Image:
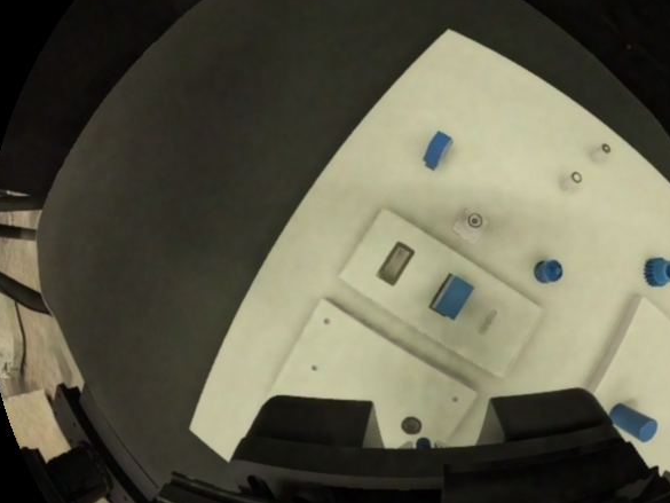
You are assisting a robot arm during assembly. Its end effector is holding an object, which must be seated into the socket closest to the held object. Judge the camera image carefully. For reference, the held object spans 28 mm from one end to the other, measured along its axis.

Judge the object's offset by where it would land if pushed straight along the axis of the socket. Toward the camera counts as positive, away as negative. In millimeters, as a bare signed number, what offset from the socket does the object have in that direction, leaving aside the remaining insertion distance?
-3.4
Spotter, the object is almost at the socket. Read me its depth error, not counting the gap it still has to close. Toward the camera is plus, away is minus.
-3.4 mm
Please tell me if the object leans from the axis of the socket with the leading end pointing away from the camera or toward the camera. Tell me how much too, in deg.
Unclear from this view: somewhere between 16° toward and 17° away. I'd look again from closer, or from another side.
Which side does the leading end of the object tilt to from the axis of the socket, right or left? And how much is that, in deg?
Unclear from this view: probably between 9° left and 19° right. I'd look again from closer, or from another side.
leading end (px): (423, 443)
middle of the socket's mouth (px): (411, 425)
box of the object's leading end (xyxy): [415, 436, 430, 449]
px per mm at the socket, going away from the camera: 1.4
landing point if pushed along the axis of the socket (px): (422, 430)
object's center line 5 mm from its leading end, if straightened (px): (423, 447)
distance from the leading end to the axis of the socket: 7.1 mm
